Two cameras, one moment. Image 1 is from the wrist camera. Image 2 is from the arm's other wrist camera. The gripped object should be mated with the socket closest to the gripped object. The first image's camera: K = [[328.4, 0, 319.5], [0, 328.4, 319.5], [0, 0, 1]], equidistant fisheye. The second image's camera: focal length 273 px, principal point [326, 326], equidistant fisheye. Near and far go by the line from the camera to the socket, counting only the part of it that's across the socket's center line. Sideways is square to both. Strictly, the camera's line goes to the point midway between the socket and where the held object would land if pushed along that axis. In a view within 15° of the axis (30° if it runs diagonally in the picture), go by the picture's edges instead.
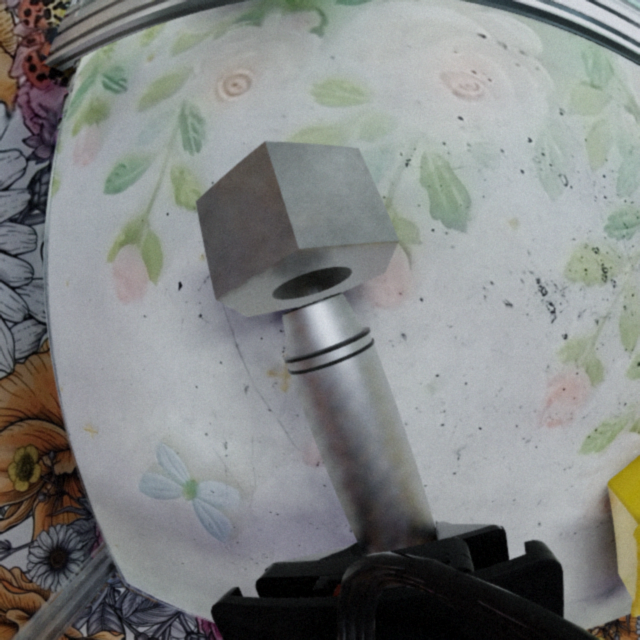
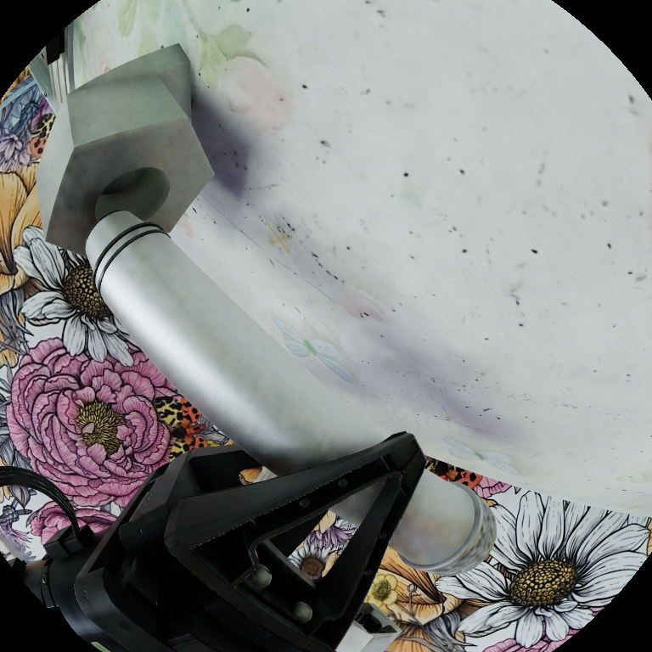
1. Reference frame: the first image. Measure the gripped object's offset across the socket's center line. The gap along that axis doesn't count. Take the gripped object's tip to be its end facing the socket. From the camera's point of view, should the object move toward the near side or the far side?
Toward the far side.
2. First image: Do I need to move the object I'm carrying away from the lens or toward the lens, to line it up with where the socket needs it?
I need to move it away from the lens.
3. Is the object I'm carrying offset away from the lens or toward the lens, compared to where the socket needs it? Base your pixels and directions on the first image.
It's offset toward the lens.
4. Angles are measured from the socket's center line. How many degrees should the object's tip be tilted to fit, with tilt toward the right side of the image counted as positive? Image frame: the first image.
3°
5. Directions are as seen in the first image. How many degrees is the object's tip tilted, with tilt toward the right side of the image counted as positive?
-3°
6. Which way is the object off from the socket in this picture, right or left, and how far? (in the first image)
Left, 2.5 mm
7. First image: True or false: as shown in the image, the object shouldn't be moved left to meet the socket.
True
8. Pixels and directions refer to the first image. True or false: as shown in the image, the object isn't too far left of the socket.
False
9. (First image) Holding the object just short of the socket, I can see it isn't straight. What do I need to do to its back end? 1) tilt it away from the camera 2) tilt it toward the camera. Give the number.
2
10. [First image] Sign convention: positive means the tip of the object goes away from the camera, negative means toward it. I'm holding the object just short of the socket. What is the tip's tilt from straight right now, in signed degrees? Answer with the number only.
-12
